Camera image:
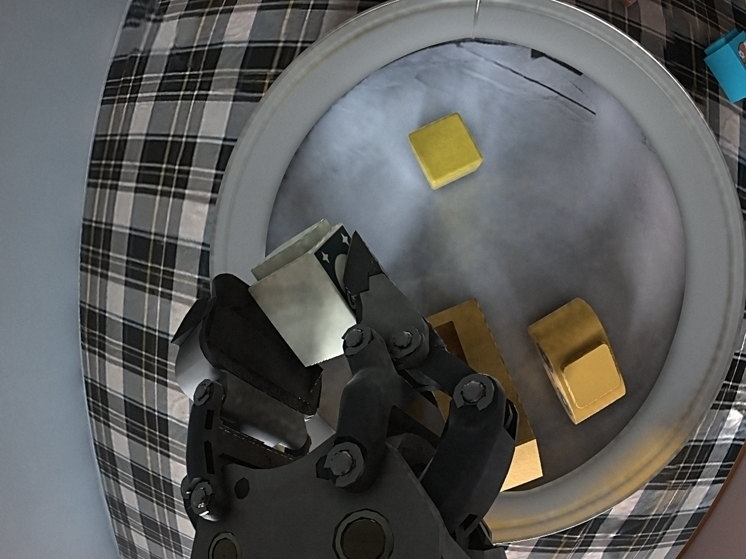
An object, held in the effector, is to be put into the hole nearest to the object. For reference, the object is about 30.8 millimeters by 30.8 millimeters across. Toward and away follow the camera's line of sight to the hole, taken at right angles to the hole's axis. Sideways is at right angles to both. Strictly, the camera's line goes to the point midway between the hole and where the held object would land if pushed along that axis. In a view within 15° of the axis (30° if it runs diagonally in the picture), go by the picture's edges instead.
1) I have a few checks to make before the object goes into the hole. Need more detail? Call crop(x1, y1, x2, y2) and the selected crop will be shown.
crop(250, 200, 550, 500)
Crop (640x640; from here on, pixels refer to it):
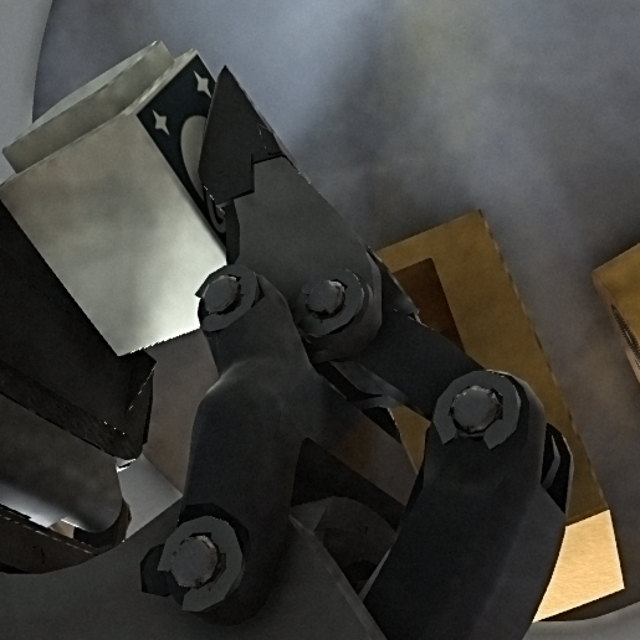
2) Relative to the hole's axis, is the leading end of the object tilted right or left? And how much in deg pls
1° right
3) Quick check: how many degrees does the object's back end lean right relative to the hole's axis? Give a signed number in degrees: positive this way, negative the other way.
-1
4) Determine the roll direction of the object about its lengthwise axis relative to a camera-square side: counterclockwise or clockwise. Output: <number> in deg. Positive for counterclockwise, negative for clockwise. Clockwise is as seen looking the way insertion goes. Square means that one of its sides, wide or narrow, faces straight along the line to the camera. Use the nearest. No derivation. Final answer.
-34
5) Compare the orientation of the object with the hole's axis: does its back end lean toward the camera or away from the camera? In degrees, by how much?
19° away
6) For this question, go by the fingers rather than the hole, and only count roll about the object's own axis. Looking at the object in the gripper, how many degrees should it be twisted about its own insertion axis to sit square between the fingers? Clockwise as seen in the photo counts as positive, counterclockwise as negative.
-10°
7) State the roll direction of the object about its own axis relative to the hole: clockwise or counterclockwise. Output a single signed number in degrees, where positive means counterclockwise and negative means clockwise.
-12
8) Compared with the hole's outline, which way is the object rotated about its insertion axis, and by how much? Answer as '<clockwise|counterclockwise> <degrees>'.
clockwise 12
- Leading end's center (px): (212, 282)
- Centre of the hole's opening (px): (374, 342)
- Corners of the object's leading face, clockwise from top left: (175, 265), (301, 210), (261, 305), (117, 358)
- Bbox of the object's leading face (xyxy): [117, 210, 301, 358]
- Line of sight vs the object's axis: 70°
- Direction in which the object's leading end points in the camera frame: [0.52, 0.81, 0.26]
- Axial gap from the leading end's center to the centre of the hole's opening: 32.3 mm
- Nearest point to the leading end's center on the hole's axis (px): (314, 237)
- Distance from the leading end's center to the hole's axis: 20.3 mm
